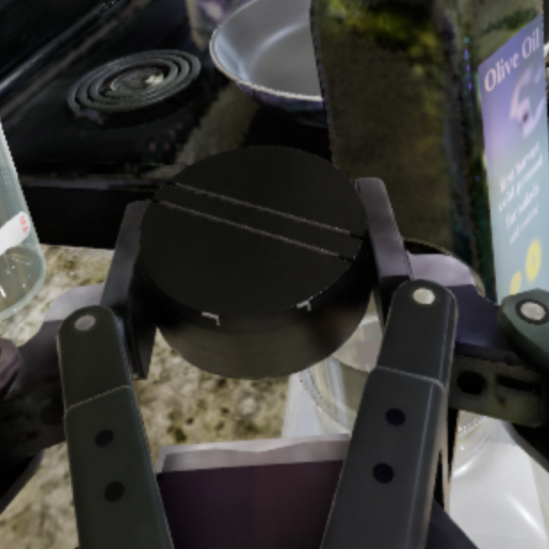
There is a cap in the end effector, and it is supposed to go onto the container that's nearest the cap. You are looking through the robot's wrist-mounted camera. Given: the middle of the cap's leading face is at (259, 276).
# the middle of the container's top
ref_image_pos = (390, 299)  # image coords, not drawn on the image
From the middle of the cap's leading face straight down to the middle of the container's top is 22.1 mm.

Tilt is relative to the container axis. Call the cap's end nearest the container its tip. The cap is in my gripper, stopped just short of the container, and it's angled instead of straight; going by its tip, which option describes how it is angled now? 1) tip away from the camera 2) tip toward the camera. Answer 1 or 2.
1
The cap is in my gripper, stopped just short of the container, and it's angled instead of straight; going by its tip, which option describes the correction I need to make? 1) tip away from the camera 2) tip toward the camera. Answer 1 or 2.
2
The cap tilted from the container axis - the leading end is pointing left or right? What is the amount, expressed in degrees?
left, 3°
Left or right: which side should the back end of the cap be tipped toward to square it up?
Left
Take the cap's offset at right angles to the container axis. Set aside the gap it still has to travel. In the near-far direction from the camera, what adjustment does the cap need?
Move it farther from the camera.
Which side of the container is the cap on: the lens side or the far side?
the lens side
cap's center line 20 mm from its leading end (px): (249, 216)
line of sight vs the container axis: 46°
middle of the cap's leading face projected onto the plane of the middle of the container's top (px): (274, 344)
